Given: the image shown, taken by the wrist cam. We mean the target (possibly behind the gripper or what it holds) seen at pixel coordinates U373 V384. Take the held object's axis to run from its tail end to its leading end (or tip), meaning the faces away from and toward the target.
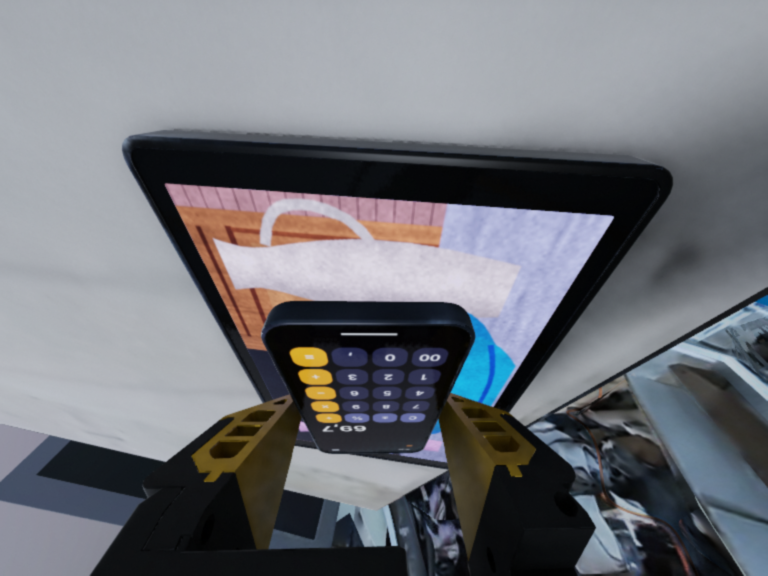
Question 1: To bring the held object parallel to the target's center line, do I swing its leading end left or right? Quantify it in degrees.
right, 8°
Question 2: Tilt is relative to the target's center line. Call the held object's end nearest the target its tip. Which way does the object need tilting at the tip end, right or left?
Right
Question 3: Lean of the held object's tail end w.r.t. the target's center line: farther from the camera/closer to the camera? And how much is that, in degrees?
farther, 3°
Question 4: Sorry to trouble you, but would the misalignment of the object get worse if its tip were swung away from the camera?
No
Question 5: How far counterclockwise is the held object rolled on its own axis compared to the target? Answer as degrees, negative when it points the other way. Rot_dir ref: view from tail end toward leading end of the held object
0
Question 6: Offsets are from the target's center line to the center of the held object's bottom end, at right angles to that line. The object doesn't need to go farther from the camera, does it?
Yes, it does.
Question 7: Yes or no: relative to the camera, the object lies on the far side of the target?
No
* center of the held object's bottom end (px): (371, 393)
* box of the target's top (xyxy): [106, 132, 694, 472]
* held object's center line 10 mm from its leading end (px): (370, 412)
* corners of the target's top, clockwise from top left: (106, 132), (694, 165), (465, 472), (285, 444)
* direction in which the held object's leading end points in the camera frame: [-0.02, -0.68, 0.73]
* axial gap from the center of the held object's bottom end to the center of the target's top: 11 mm
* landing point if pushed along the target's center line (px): (374, 376)
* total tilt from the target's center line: 9°
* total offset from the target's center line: 10 mm
